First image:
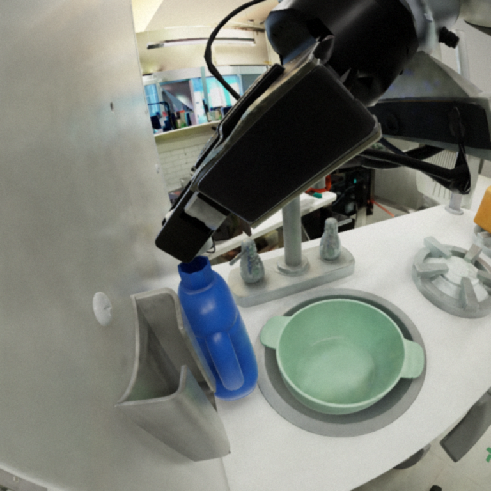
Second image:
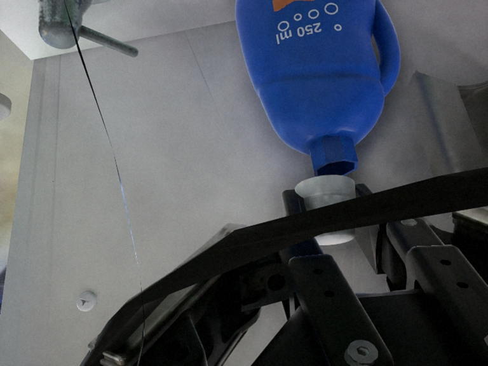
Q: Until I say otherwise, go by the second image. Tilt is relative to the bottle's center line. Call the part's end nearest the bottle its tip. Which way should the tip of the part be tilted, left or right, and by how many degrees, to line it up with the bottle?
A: Left, 3 degrees
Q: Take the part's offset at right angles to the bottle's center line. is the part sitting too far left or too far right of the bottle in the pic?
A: too far left
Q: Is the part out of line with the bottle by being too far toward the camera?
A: Yes
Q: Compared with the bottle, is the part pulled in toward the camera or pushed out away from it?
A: Pulled in
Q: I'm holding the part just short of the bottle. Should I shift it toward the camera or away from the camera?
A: I should shift it away from the camera.
